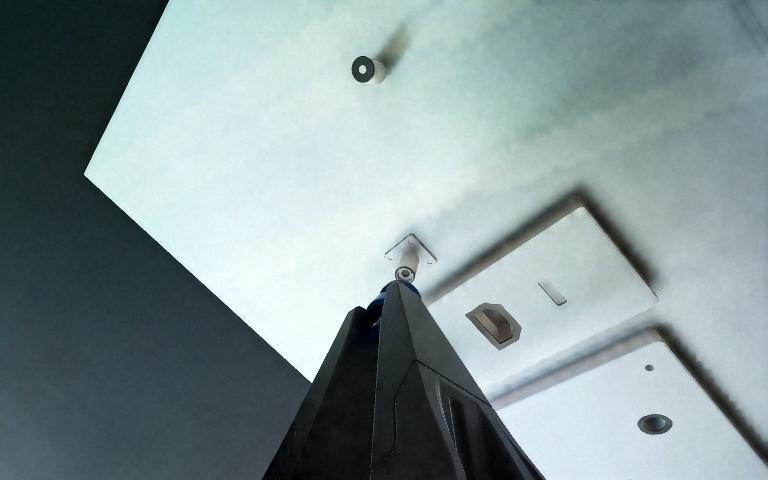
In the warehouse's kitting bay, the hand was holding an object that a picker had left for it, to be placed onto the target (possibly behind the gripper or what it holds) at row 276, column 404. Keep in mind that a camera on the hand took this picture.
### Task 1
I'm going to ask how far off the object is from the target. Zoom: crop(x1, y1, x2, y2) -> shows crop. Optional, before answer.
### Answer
crop(320, 220, 470, 370)
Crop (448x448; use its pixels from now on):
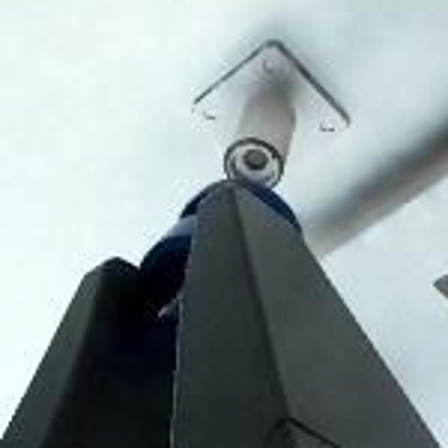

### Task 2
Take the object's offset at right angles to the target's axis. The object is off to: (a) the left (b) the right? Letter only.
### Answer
b

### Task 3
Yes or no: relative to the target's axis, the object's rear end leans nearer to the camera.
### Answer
yes

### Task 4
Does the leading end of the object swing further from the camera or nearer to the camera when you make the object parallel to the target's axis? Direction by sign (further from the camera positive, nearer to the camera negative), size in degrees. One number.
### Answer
-5

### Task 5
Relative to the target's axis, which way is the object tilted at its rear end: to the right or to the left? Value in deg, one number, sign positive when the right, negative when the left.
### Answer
-11

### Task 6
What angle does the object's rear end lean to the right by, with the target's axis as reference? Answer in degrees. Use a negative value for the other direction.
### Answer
-11

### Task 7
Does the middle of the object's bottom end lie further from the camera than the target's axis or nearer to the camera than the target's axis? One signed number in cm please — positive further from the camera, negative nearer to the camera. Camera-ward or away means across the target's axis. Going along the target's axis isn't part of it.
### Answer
-0.47

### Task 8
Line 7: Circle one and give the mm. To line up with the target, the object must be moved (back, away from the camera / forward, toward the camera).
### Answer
Back, away from the camera, 4.7 mm

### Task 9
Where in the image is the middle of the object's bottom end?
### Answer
(243, 237)

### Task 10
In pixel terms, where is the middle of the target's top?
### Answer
(252, 167)

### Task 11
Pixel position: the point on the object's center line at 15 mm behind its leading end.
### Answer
(195, 299)

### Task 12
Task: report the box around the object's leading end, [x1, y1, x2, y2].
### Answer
[183, 176, 305, 296]

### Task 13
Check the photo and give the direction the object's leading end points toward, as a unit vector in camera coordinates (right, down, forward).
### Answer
[0.36, -0.25, 0.90]

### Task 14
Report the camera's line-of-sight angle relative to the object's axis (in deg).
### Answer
31

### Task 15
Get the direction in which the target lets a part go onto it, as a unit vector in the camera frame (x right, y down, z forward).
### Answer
[0.21, -0.39, 0.90]

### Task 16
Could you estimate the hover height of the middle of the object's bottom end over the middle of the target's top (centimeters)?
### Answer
2.32

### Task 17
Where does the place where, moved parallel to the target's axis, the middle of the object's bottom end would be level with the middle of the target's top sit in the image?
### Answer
(271, 142)
